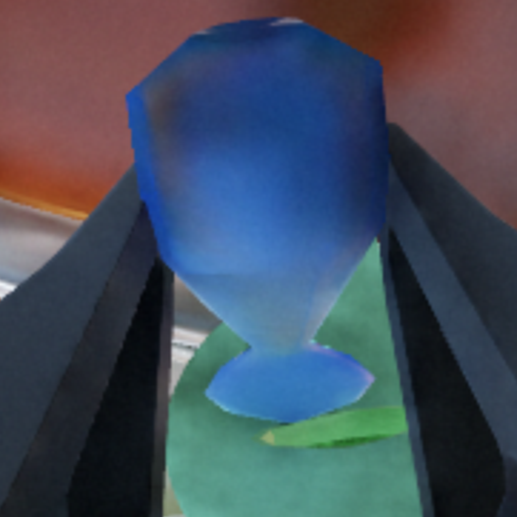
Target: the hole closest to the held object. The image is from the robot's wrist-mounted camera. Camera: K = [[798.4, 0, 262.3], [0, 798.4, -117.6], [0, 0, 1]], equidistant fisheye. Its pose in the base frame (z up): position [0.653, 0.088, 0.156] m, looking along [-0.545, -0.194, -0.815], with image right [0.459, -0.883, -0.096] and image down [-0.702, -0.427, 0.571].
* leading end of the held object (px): x=293, y=415
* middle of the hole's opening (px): x=348, y=428
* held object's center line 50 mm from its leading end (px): x=283, y=332
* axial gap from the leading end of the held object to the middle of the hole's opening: 1 mm
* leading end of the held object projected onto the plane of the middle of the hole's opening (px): x=294, y=417
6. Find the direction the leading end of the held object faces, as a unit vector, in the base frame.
[-0.86, -0.52, 0.00]
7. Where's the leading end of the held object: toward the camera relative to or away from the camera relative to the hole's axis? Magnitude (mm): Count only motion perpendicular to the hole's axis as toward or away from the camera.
away, 3 mm
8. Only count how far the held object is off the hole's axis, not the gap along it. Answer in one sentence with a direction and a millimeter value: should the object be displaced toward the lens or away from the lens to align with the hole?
It should be displaced 3 mm toward the lens.
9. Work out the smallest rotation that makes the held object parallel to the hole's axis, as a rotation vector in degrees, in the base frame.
[0, 0, 0]
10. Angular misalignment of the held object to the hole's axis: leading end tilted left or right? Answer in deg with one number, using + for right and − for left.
-0.4
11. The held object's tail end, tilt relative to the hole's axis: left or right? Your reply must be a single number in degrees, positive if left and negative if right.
-0.4
